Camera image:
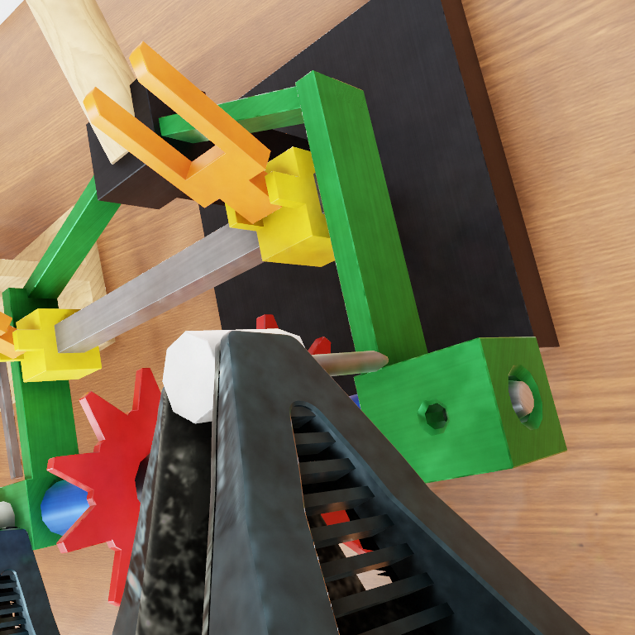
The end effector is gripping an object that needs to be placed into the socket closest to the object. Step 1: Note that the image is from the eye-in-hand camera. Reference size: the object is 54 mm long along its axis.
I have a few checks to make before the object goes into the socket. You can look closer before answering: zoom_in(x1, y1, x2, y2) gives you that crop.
zoom_in(260, 230, 520, 490)
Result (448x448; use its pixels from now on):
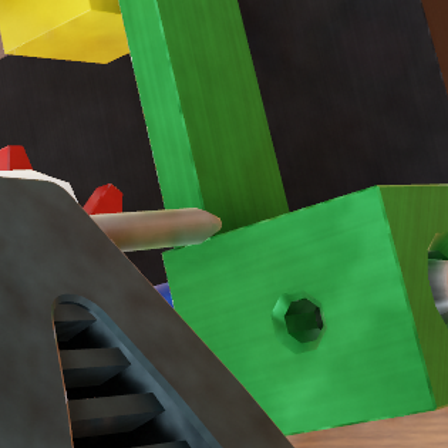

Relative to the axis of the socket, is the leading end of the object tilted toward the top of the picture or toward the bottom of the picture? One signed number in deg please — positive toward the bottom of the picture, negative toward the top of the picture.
-1.1

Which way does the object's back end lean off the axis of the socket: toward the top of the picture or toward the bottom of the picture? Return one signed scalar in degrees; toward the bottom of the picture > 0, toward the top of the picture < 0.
1.1

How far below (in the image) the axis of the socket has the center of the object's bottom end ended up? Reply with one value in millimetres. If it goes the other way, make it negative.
-13.6

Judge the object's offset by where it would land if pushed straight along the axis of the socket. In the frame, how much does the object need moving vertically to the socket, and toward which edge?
13.6 mm, toward the bottom edge

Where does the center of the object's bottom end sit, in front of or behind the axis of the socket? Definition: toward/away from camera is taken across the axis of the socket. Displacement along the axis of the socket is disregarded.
behind
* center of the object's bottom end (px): (217,224)
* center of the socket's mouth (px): (298,321)
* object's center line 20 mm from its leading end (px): (114,232)
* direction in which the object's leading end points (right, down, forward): [0.67, -0.01, 0.75]
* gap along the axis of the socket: 9.6 mm
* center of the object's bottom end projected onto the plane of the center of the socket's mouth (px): (260,221)
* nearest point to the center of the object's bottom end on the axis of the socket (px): (256,328)
